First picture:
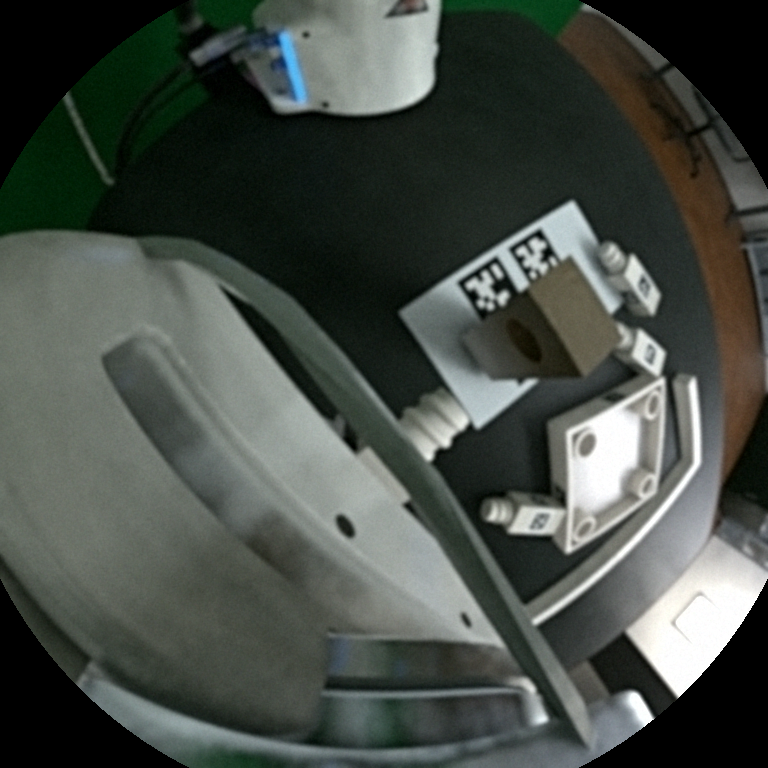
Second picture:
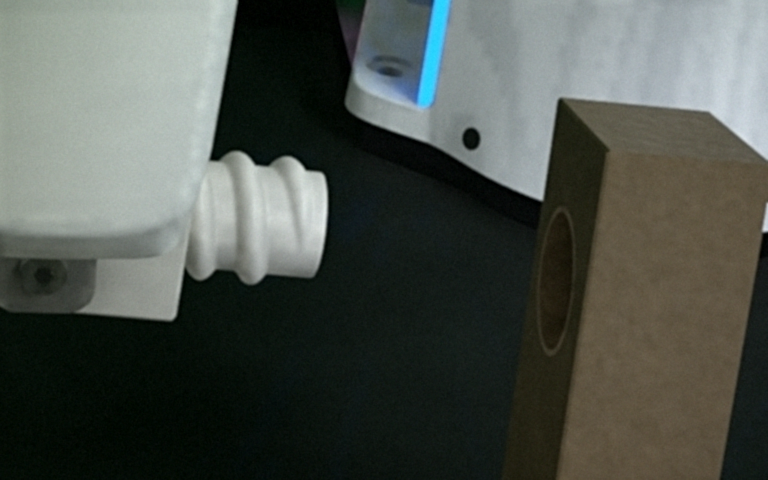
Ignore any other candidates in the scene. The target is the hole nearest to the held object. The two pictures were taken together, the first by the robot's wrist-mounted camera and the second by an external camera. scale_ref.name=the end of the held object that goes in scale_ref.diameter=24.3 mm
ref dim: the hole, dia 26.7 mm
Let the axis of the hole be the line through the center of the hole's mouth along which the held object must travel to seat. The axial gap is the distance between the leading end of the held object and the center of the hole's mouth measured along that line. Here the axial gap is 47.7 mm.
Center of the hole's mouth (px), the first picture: (524, 341)
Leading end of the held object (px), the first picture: (455, 404)
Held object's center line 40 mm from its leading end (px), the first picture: (384, 460)
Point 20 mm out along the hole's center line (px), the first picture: (494, 364)
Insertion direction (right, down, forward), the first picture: [0.81, -0.59, -0.04]
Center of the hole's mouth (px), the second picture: (555, 280)
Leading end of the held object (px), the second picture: (316, 225)
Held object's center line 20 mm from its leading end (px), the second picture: (210, 214)
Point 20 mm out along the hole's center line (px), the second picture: (453, 272)
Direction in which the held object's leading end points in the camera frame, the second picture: [0.97, 0.09, 0.21]
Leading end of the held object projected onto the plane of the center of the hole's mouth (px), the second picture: (564, 246)
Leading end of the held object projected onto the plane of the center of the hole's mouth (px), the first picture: (533, 343)
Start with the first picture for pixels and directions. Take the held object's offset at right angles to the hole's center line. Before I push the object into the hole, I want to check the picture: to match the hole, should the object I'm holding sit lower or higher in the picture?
higher
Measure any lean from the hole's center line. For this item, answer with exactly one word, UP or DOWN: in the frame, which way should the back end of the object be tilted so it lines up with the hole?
UP
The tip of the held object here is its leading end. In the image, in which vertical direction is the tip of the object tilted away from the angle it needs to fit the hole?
Up
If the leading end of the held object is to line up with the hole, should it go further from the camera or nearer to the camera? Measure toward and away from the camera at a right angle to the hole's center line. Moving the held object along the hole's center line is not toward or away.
Further
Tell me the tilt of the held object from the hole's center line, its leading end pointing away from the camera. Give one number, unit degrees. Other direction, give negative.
1.1
